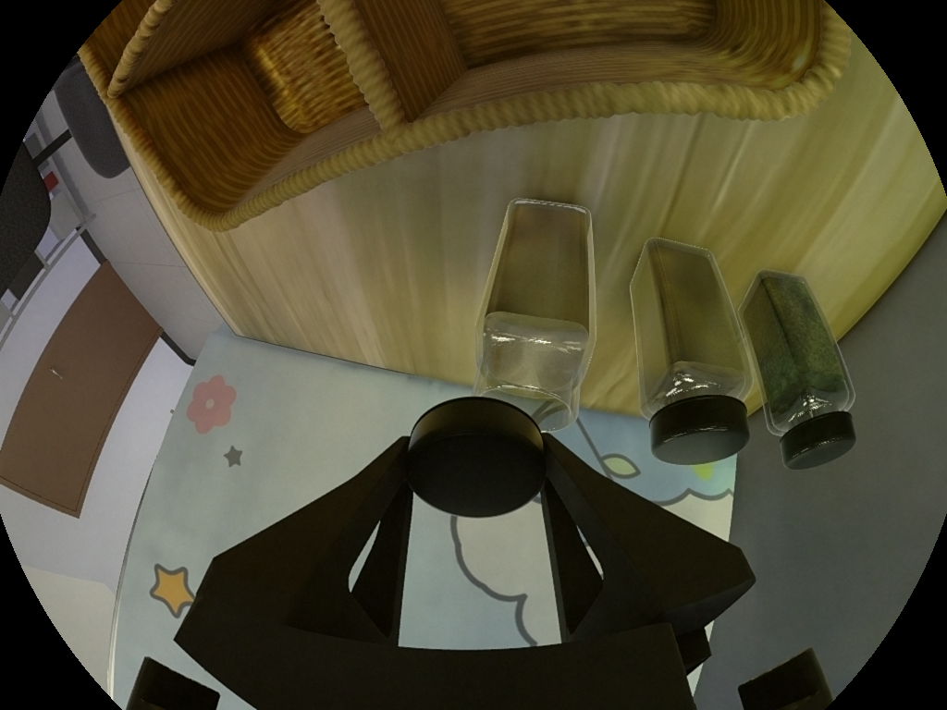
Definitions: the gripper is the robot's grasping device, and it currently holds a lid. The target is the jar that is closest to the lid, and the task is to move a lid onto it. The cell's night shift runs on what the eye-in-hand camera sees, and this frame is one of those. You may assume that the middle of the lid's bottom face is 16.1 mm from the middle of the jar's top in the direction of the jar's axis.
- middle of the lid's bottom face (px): [476, 449]
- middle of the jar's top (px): [523, 413]
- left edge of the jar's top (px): [469, 403]
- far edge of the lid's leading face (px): [475, 491]
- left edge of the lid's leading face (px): [409, 442]
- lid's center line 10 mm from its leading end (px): [475, 472]
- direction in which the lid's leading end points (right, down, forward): [0.04, -0.48, 0.87]
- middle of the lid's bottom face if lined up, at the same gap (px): [516, 457]
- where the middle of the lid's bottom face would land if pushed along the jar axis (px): [486, 406]
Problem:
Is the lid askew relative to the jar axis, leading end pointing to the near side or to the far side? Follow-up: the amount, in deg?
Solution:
far side, 28 degrees
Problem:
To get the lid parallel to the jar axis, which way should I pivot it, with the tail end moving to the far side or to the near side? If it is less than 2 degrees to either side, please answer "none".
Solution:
far side
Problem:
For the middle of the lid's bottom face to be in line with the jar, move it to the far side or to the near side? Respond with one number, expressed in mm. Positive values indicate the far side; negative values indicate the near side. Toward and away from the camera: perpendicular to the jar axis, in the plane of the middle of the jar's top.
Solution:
0.3
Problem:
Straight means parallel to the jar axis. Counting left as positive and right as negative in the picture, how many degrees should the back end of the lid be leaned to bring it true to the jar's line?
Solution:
8°
